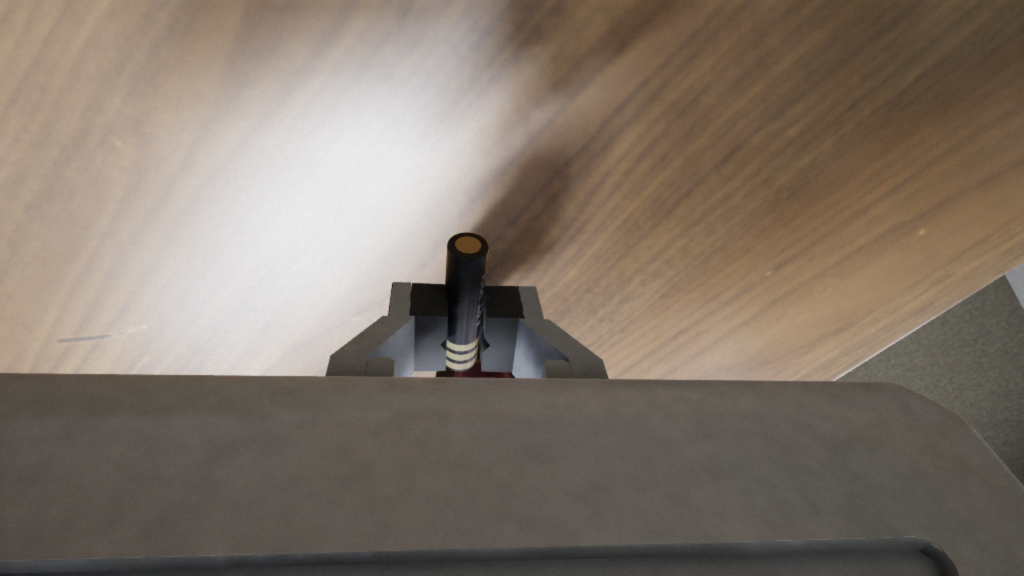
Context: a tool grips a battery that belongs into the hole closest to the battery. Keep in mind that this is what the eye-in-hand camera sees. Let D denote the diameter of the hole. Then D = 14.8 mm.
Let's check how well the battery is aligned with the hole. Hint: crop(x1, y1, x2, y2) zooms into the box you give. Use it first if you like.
crop(320, 240, 560, 480)
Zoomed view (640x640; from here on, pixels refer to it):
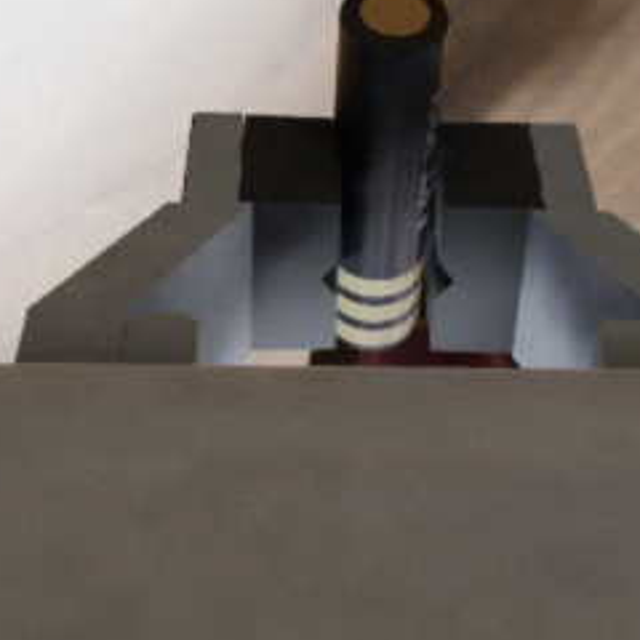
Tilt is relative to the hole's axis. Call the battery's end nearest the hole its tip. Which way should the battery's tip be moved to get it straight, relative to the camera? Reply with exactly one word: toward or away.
toward
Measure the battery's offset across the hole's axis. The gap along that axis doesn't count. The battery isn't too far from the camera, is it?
No, it isn't.
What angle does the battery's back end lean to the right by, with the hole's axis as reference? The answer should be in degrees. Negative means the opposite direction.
-2
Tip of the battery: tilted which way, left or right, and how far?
2° to the right
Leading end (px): (370,320)
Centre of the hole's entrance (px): (435,371)
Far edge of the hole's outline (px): (440,329)
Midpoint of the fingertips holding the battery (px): (382,165)
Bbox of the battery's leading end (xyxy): [323, 285, 416, 357]
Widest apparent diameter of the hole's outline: 127 px
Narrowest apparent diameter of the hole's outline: 86 px
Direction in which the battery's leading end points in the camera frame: [-0.11, 0.71, 0.69]
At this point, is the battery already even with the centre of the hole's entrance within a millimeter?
No
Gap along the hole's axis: 10.1 mm
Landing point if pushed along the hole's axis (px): (360,388)
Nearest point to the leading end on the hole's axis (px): (447,305)
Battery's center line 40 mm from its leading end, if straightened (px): (416,8)
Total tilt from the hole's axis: 10°
